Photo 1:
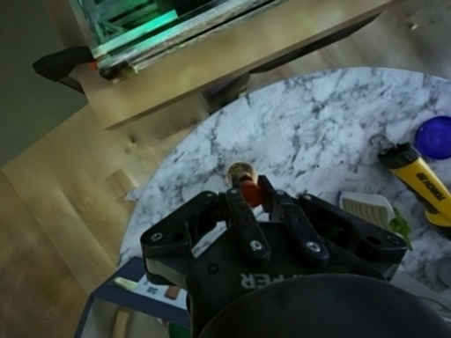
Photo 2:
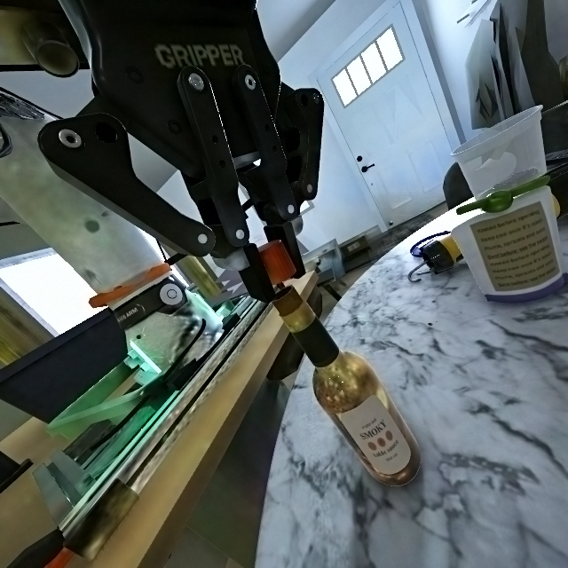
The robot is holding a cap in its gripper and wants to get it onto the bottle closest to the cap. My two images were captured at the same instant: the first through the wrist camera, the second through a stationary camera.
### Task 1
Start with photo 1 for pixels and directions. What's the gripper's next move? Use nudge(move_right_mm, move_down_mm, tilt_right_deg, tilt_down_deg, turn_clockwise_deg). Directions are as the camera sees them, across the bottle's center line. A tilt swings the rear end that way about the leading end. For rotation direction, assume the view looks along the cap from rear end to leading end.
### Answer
nudge(-1.9, -5.7, -6, -9, 0)
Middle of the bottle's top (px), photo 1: (245, 183)
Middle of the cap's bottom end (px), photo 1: (247, 190)
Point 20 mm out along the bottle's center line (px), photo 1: (246, 186)
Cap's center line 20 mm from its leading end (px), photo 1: (251, 198)
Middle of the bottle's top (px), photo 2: (281, 293)
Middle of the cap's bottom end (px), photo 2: (279, 277)
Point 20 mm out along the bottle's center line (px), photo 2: (264, 268)
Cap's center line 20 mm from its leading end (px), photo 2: (266, 248)
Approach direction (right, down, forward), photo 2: [0.54, 0.80, 0.26]
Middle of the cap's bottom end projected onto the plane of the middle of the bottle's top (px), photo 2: (288, 290)
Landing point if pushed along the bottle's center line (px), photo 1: (246, 189)
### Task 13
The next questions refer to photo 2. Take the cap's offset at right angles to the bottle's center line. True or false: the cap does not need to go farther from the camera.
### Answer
False
